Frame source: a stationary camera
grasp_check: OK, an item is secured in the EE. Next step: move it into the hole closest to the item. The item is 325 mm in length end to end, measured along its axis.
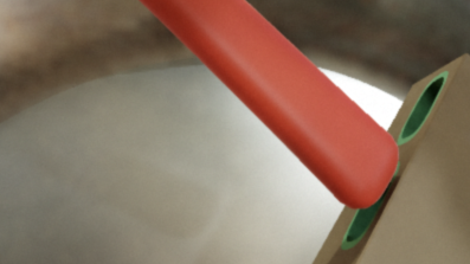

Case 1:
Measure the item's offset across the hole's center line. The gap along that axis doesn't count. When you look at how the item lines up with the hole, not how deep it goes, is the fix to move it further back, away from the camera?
Yes

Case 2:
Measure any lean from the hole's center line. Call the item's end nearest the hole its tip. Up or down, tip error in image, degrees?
Down 5°

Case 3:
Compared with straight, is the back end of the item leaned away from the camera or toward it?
Toward the camera

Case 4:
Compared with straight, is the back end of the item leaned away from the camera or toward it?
Toward the camera

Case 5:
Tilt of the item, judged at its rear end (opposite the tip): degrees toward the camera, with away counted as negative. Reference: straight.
4°

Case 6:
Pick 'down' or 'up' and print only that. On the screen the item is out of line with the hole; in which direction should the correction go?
down

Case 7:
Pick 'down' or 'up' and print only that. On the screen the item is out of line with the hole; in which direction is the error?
up

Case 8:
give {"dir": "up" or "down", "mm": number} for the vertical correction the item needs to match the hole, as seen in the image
{"dir": "down", "mm": 5.2}
